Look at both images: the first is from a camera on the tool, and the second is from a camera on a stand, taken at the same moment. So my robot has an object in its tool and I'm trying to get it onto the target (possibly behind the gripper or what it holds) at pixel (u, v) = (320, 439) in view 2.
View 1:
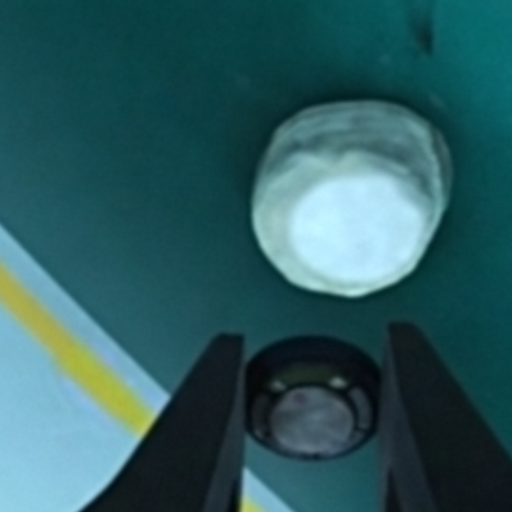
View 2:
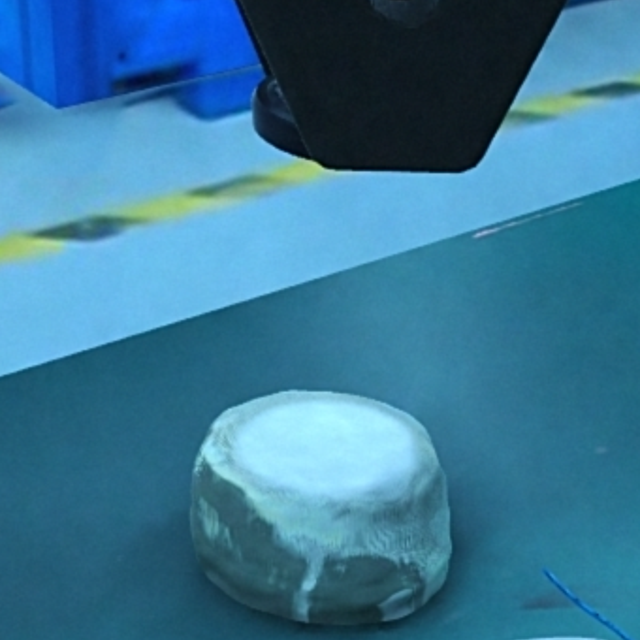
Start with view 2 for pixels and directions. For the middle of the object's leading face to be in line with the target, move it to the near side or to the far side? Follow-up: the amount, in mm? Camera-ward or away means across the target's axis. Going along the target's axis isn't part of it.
5 mm to the near side

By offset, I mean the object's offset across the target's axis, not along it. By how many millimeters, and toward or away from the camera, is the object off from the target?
5 mm away from the camera.

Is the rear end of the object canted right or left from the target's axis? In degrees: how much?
3 degrees right

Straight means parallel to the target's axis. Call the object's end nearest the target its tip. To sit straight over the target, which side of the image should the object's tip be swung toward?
Right

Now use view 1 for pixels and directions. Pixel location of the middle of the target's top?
(349, 234)

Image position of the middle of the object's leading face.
(312, 391)

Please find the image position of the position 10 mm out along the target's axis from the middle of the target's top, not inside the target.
(351, 284)

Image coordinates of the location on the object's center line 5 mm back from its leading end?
(311, 423)

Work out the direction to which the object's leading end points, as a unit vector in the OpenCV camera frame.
[0.02, -0.42, 0.91]

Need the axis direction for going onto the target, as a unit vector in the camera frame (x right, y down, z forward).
[0.01, -0.47, 0.88]

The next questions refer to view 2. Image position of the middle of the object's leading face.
(340, 129)

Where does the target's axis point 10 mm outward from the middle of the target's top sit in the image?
(322, 349)

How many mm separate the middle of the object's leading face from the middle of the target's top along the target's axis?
30 mm

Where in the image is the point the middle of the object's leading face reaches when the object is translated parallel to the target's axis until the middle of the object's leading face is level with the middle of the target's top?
(334, 414)

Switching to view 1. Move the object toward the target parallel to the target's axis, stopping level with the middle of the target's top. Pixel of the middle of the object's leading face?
(313, 224)
